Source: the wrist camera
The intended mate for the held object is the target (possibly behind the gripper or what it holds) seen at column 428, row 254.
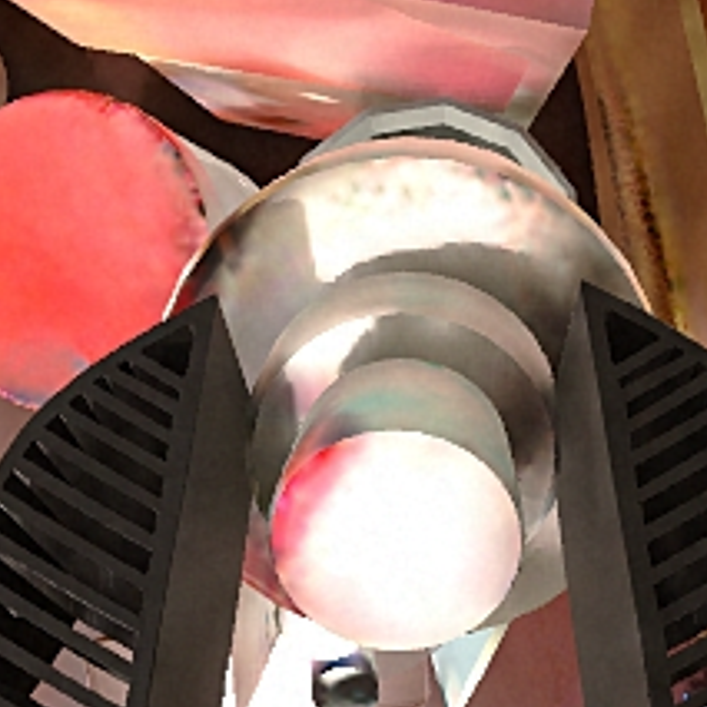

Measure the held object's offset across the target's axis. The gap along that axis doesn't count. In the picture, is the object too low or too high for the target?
It's too low in the picture.
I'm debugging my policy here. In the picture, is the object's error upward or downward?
Downward
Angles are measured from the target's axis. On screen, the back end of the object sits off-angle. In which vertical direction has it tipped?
Down
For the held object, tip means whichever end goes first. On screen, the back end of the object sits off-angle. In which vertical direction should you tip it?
Up
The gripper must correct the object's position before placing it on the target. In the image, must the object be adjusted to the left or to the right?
To the right
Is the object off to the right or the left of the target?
It's off to the left.
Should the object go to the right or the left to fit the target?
It should go to the right.
